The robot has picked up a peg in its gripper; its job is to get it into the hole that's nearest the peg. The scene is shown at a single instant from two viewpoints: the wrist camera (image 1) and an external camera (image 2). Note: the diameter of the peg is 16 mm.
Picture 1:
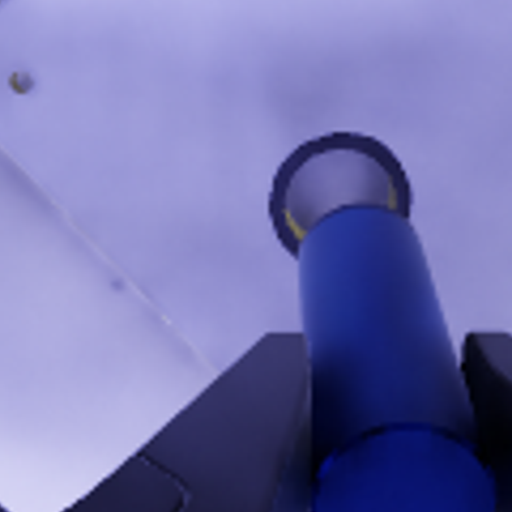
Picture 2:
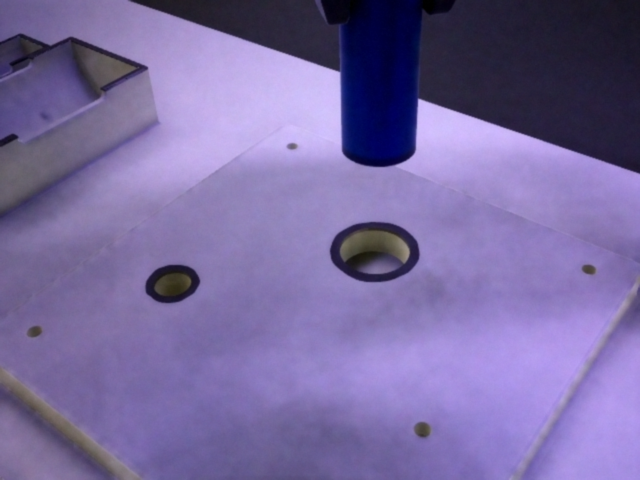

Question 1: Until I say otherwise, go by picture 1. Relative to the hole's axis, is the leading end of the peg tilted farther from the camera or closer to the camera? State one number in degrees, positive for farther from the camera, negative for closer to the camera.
-5
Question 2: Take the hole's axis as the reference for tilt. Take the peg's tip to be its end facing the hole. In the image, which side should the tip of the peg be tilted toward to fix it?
Left
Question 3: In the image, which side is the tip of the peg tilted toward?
Right
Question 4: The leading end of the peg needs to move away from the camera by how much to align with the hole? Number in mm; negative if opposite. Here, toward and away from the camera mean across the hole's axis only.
2
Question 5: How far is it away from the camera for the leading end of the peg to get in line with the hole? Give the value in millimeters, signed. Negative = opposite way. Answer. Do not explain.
2
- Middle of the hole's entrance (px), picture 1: [340, 203]
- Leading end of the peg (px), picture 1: [360, 259]
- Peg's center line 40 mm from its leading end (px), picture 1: [392, 438]
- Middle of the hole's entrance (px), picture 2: [374, 250]
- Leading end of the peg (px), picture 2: [378, 149]
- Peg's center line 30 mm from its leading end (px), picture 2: [380, 12]
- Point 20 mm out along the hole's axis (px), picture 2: [376, 184]
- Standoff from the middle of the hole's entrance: 30 mm
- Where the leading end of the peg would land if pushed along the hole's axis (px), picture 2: [376, 254]
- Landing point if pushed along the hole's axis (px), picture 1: [341, 193]
